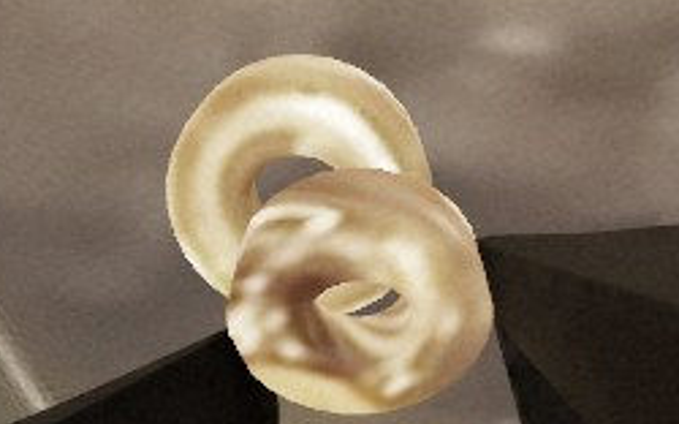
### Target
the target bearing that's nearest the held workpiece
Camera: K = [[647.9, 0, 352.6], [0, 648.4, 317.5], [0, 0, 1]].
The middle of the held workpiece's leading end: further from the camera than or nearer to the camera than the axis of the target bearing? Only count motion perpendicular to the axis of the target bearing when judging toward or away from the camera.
further

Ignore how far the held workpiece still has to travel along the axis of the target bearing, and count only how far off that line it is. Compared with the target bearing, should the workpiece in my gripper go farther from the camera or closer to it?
It should go closer to the camera.

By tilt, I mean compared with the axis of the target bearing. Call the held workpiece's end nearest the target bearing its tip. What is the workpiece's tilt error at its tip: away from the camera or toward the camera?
The tip is off by 7.8° toward the camera.

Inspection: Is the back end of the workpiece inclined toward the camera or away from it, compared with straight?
The back end is inclined 7.8° away from the camera.

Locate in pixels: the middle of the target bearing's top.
(300,207)

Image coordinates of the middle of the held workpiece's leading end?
(358,278)

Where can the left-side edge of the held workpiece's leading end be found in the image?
(235,273)

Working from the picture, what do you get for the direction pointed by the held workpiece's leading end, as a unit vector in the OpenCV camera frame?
[-0.02, -0.64, 0.77]

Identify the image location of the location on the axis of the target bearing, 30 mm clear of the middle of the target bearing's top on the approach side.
(286,311)

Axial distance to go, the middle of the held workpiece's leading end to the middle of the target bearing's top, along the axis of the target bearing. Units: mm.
12 mm

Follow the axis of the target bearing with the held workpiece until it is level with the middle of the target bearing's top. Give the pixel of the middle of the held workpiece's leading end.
(356,241)
